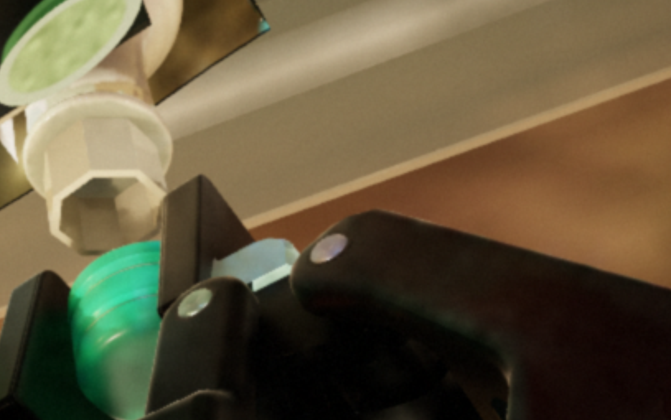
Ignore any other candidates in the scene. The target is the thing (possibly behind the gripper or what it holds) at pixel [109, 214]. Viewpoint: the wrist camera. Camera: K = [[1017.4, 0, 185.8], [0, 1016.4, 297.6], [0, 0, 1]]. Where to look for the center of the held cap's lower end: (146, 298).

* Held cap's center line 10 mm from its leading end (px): (155, 344)
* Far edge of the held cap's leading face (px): (156, 350)
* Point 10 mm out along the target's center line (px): (117, 257)
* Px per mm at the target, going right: 6.1
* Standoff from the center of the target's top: 14.0 mm
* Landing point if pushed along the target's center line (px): (133, 238)
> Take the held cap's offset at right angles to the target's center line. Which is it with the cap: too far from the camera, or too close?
Too far from the camera, 6.5 mm.
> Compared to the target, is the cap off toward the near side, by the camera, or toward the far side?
Toward the far side, 6.5 mm.
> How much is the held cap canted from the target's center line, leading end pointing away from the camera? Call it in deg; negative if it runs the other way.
3
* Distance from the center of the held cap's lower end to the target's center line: 7.3 mm
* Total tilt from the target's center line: 3°
